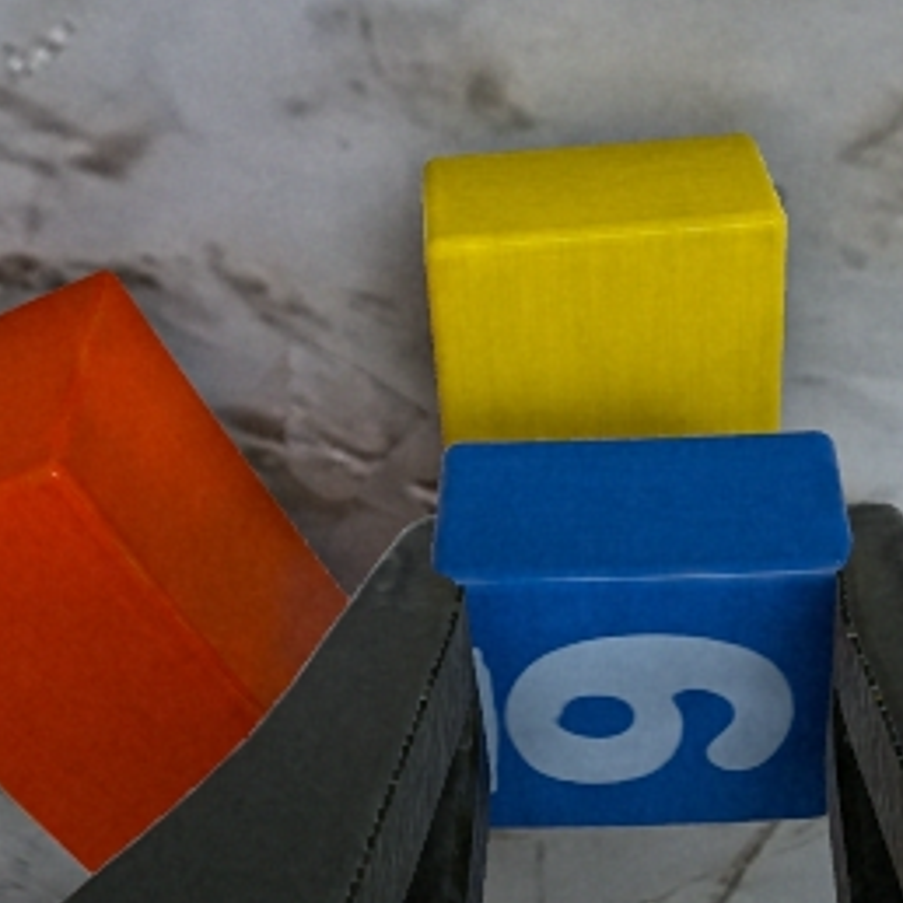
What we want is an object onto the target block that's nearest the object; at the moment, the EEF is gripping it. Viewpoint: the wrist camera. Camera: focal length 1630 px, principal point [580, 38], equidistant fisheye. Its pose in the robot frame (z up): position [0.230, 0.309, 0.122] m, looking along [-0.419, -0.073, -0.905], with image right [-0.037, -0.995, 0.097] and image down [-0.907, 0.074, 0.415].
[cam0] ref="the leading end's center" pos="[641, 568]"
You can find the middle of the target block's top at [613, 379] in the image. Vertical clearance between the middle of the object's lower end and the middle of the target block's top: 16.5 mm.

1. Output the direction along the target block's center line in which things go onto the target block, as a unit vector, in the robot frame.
[0.00, 0.00, -1.00]
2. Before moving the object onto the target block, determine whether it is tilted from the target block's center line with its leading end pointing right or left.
right
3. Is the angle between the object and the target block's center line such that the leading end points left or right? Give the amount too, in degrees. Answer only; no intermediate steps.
6° right
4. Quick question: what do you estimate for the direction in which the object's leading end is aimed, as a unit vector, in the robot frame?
[0.02, -0.10, -0.99]
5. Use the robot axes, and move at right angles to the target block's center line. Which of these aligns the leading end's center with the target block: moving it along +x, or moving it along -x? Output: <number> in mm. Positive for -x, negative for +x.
-6
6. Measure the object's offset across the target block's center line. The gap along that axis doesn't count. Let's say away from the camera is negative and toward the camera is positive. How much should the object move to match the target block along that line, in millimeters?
+6 mm
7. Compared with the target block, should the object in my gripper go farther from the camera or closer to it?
It should go closer to the camera.
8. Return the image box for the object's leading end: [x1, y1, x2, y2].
[441, 421, 834, 691]
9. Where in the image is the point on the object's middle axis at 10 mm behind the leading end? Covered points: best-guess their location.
[644, 665]
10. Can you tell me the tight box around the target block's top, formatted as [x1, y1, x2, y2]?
[423, 217, 790, 522]
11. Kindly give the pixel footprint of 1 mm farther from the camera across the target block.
9.7
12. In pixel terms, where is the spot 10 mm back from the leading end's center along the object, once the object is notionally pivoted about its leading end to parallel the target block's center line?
[659, 662]
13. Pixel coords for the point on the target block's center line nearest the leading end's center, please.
[639, 511]
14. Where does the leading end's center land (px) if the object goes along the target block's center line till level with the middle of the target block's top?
[616, 435]
